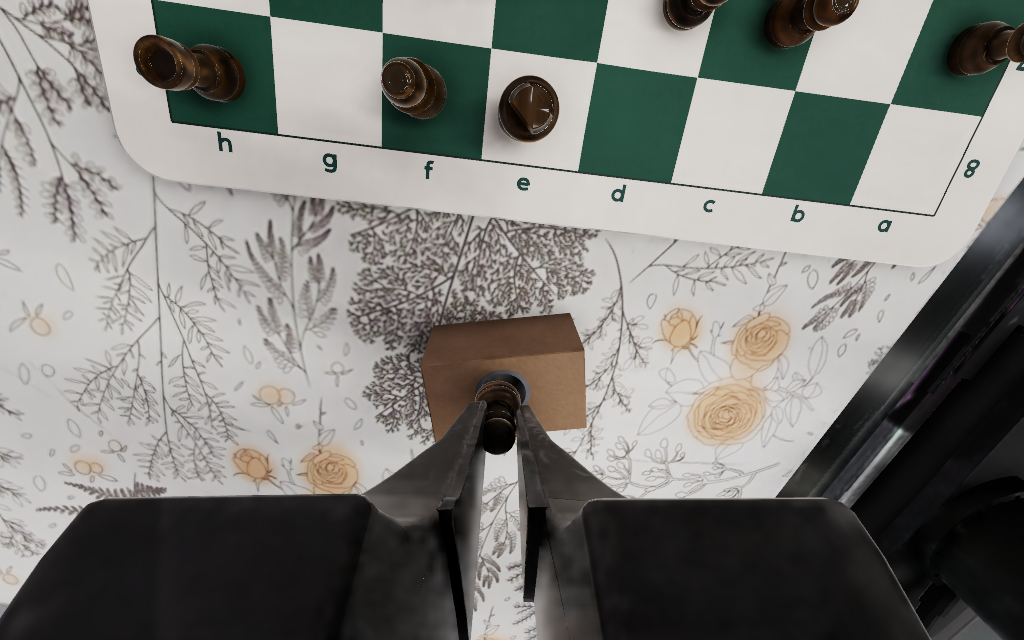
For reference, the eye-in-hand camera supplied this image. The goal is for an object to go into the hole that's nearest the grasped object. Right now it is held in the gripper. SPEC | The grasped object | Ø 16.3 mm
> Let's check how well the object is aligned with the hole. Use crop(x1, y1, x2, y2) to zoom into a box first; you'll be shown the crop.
crop(420, 350, 590, 520)
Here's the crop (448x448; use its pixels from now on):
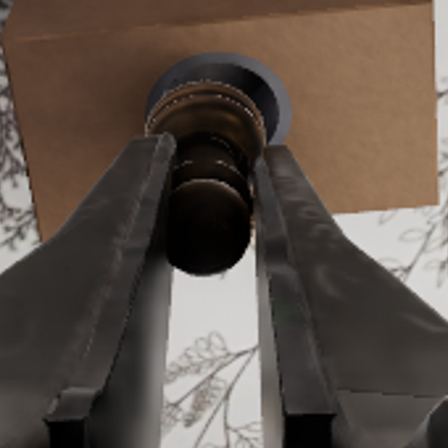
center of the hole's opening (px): [218, 115]
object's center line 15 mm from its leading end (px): [204, 190]
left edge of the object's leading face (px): [144, 135]
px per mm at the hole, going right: 6.9
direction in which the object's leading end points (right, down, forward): [-0.03, -0.28, 0.96]
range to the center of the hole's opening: 17.1 cm

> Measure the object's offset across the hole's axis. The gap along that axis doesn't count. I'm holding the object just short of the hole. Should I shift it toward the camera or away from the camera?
I should shift it away from the camera.

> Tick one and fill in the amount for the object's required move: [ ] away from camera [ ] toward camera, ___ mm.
Away from camera, 4 mm

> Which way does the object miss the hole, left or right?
left

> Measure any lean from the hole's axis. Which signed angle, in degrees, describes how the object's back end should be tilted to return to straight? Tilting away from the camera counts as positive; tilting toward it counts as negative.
+7°

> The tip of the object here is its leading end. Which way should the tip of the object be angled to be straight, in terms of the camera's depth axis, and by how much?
Toward the camera, 7°
